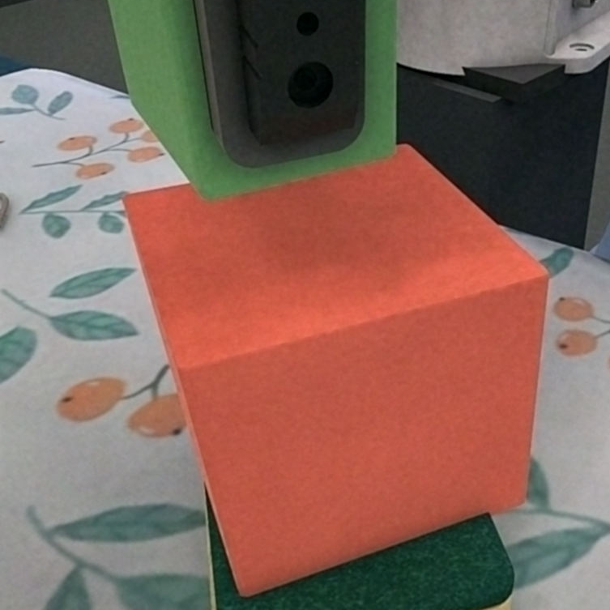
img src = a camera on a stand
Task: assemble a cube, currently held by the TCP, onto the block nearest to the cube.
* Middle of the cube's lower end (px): [260, 130]
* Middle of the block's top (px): [316, 229]
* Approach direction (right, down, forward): [0.02, 0.77, 0.64]
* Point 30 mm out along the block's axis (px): [300, 85]
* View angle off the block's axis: 61°
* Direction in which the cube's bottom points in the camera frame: [-0.02, 0.69, 0.72]
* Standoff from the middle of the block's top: 25.0 mm
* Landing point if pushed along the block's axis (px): [279, 251]
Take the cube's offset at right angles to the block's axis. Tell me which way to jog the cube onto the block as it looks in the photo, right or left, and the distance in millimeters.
Right, 8.2 millimeters
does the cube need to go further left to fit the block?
no
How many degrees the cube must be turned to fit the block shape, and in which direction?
3° clockwise
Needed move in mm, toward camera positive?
-7.2 mm
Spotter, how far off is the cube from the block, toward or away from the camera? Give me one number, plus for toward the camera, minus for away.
+7.2 mm
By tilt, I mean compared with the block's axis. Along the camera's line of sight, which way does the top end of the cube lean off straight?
Toward the camera
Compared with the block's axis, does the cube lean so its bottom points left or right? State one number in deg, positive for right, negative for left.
-1
